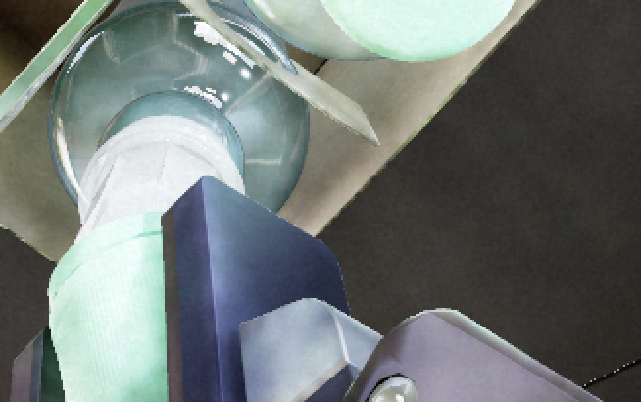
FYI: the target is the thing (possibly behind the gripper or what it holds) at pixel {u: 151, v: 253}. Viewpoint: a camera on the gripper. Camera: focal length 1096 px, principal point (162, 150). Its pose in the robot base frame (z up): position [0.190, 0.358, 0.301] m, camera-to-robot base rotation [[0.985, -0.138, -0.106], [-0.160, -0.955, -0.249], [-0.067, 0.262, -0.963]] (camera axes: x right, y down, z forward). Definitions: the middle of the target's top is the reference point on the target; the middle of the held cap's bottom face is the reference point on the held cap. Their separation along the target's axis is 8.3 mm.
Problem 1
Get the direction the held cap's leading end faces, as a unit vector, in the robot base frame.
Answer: [-0.19, 0.50, -0.84]

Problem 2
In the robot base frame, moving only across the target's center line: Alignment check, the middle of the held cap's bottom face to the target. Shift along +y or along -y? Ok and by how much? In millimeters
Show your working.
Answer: Move right ≈ 0.0 mm, along [0.93, -0.36, 0.00]
Move farther from the camera ≈ -0.3 mm, along [-0.36, -0.93, 0.00]
y: 0.0 × -0.36 + -0.3 × -0.93 = 0.3 mm
=> +y, 0.3 mm

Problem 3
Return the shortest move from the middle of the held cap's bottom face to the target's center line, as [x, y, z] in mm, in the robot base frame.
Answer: [0.1, 0.3, 0.0]

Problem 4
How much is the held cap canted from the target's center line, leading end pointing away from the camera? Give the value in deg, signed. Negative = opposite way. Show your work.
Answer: Leading end at (145, 278)
10 mm back along its center line: (162, 341)
If it were straight, that would be at (138, 310)
The difference has a component of 30.9 px farther from the camera
At about 7.75 px/mm, that's 30.9 / 7.75 = 4.0 mm
Its tail end leans asin(4.0 / 10) = 24° that way, so its leading end points closer to the camera
=> -24

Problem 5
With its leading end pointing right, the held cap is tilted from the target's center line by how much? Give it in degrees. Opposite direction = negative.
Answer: -21

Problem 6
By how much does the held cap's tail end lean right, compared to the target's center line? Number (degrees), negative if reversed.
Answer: 21

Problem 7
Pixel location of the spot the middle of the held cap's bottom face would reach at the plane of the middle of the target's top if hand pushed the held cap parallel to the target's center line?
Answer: (150, 255)

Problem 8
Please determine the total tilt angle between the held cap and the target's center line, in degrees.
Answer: 32°
